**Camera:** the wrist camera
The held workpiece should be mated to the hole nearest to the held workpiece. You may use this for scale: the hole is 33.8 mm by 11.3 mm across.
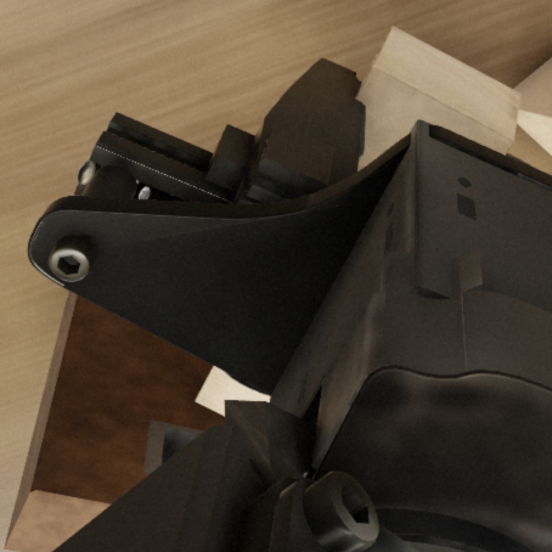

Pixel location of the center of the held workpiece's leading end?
(256, 427)
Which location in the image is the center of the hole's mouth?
(236, 463)
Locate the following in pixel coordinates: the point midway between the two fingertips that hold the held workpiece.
(400, 150)
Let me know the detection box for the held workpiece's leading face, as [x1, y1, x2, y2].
[193, 391, 317, 463]
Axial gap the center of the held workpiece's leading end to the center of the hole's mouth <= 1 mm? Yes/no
no
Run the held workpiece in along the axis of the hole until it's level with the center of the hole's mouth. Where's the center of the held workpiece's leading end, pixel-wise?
(230, 472)
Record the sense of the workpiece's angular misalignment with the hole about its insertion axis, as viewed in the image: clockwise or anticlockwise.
clockwise
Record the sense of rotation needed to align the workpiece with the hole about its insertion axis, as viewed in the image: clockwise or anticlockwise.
anticlockwise
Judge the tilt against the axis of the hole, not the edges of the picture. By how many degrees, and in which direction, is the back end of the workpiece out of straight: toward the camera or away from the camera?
3.3°, away from the camera
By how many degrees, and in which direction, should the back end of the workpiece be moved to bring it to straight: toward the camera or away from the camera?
3.3°, toward the camera
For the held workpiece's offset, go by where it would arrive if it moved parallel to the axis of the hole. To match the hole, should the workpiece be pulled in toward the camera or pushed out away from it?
Pushed out
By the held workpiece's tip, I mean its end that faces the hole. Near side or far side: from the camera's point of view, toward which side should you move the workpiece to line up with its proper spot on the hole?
Far side
